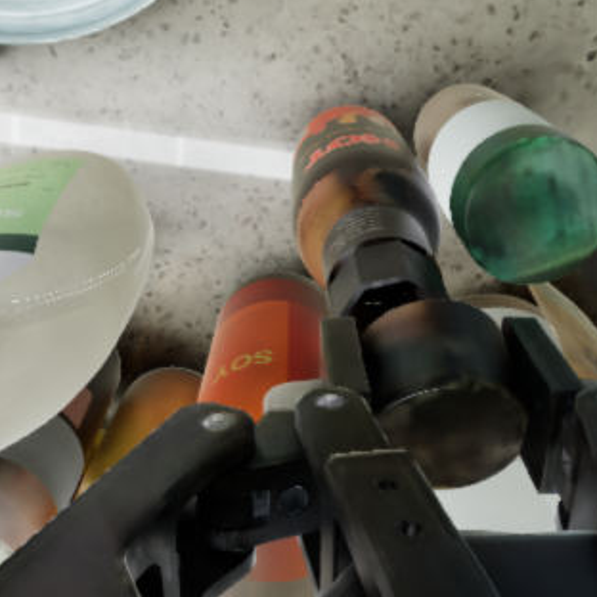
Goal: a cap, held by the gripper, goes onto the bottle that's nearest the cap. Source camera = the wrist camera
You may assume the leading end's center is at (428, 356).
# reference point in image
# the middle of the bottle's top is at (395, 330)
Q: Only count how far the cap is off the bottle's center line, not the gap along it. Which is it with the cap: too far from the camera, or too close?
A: Too far from the camera, 5.8 mm.

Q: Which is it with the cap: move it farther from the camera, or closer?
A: Move it closer to the camera, 5.8 mm.

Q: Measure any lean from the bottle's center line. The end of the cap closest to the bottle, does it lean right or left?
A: It leans right.

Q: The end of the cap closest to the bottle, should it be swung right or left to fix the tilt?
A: It should be swung left.

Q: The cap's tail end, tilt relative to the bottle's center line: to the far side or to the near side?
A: Far side

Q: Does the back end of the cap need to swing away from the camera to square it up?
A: No
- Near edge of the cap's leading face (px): (411, 301)
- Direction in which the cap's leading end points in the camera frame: [-0.01, -0.66, 0.75]
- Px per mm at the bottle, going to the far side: 3.9
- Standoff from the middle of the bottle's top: 0.53 cm
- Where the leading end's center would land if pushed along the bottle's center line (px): (424, 345)
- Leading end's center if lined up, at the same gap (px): (398, 341)
